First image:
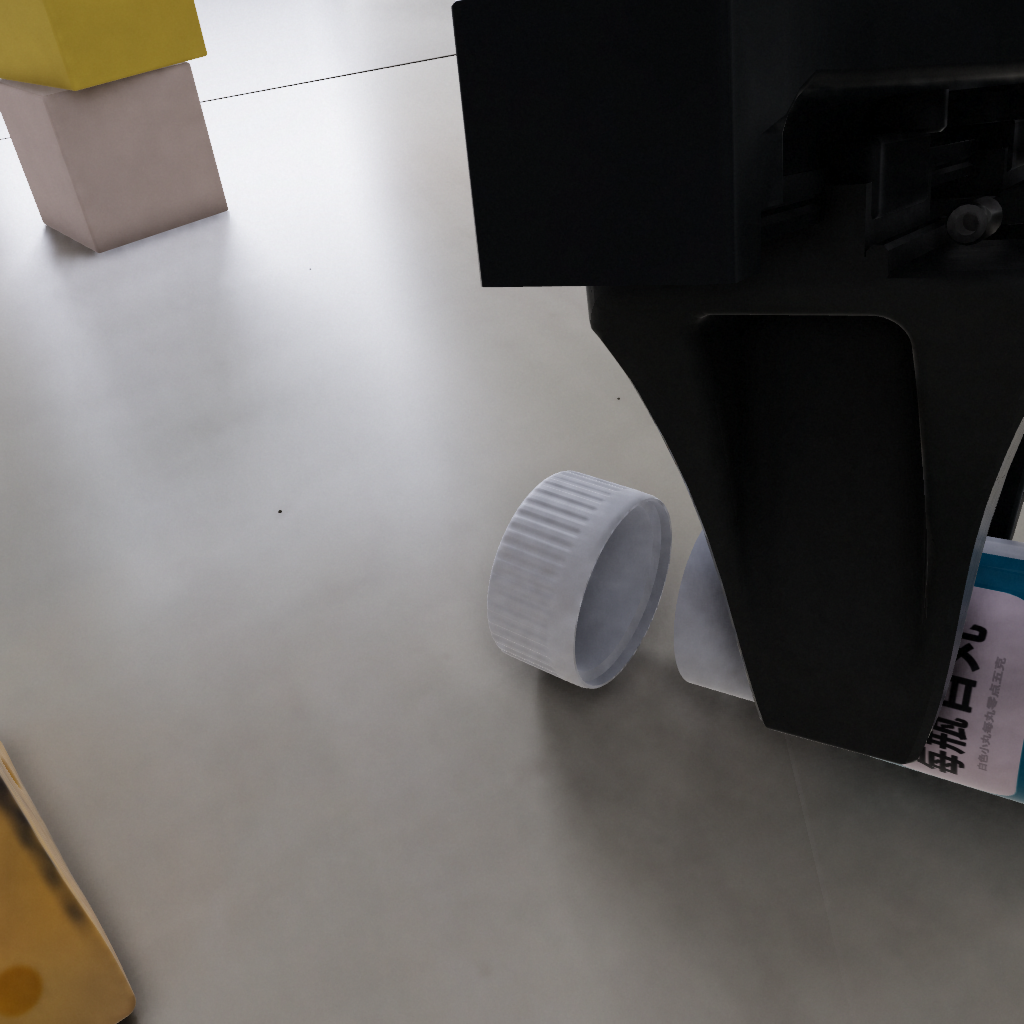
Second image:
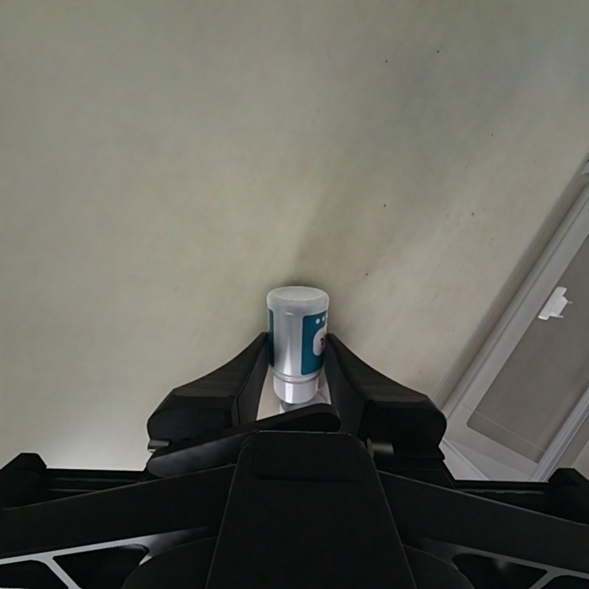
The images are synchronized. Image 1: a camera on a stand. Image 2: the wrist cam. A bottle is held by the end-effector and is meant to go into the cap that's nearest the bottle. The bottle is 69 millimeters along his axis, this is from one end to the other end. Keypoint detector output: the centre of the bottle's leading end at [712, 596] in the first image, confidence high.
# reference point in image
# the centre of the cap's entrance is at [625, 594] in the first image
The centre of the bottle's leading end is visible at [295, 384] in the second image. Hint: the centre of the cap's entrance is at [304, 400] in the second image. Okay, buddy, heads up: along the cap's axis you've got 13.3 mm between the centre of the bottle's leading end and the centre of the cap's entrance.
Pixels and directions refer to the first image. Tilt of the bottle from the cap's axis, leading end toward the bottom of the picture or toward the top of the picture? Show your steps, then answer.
Leading end at [712, 596]
30 mm back along its center line: [892, 639]
If it were straight, that would be at [888, 658]
The difference has a component of 19.5 px toward the top of the picture
At about 6.37 px/mm, that's 19.5 / 6.37 = 3.1 mm
Its rear end leans asin(3.1 / 30) = 6° that way, so its leading end points toward the bottom of the picture
Final answer: down
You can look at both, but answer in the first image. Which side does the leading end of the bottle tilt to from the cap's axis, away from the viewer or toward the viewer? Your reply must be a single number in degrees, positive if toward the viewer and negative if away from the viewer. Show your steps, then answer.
If it were straight, the bottle would be seen about 73° from end-on
It's seen about 70° from end-on
Its rear end leans 73 - 70 = 3° toward the viewer, so its leading end points away from the viewer
Final answer: -3
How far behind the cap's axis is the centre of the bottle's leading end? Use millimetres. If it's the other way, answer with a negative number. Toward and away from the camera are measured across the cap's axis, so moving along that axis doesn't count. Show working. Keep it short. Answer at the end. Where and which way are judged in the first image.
The first image: leading end at [712, 596], cap at [625, 594]
The second image: leading end at [295, 384], cap at [304, 400]
Let g be the gap along the axis, d the offset away from the first image's camera, and s the offset downward in the first image
s ≈ -4.9 mm
In the first image it looks 14.1 mm out along the axis: 0.93 g + 0.37 d + 0.01 s = 14.1
In the second image it looks -6.6 mm across the axis (right is positive): -0.88 d + 0.47 s = -6.6
Solving: g = 13.3 mm, d = 4.9 mm
Final answer: 4.9
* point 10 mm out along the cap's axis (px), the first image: [677, 613]
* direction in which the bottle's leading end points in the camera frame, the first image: [-0.82, -0.18, 0.54]
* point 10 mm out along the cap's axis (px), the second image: [304, 387]
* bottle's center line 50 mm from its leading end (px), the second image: [297, 320]
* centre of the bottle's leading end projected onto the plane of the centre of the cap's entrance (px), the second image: [295, 401]
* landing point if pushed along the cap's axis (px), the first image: [644, 571]
